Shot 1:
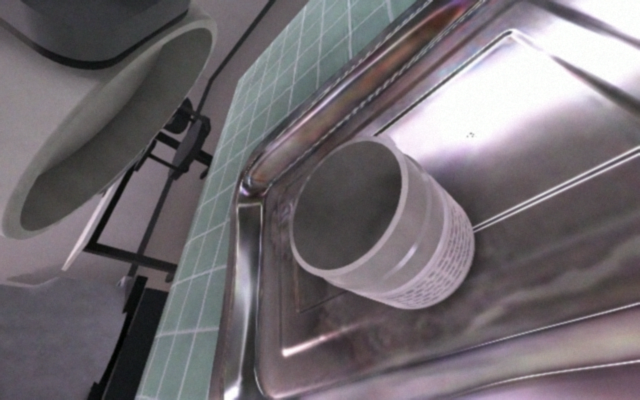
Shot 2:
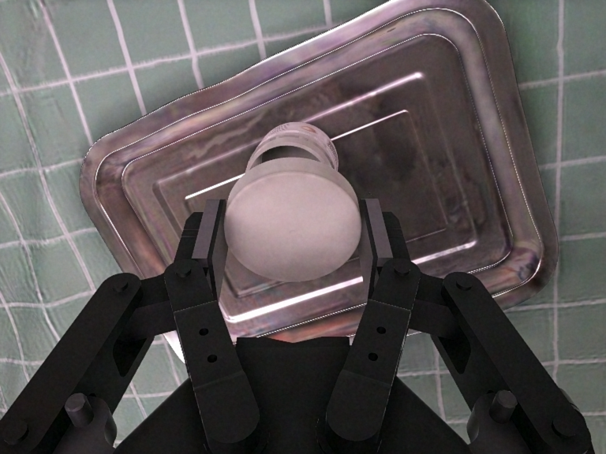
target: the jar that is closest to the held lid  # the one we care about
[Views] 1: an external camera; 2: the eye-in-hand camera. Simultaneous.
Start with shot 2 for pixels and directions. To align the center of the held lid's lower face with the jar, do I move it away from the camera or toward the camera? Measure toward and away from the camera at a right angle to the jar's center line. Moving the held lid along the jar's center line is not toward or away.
away

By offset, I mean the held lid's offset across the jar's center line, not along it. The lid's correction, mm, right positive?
-6.4 mm

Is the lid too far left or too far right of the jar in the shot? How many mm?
Right, 6.4 mm

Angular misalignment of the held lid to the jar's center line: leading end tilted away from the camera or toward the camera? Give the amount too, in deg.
11° toward

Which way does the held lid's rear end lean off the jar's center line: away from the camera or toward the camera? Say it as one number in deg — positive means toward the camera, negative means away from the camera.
-11

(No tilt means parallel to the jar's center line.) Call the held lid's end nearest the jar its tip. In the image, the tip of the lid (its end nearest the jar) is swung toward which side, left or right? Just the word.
left

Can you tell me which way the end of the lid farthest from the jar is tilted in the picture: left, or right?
Right
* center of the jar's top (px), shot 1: (338, 200)
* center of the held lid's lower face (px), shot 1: (134, 128)
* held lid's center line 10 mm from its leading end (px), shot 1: (83, 91)
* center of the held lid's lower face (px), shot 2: (292, 215)
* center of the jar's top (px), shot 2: (288, 186)
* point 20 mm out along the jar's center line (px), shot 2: (282, 200)
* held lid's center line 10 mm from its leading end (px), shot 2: (292, 230)
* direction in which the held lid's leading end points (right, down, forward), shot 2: [-0.01, -0.60, 0.80]
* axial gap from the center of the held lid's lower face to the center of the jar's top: 52.6 mm
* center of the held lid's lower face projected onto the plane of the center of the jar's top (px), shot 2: (305, 175)
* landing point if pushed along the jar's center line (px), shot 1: (315, 222)

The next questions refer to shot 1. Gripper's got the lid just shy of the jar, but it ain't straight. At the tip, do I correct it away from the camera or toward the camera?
Away

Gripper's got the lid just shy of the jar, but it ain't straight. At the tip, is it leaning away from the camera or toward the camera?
Toward

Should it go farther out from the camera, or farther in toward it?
Farther in toward the camera, 4.7 mm.

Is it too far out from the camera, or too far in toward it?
Too far out from the camera, 4.7 mm.
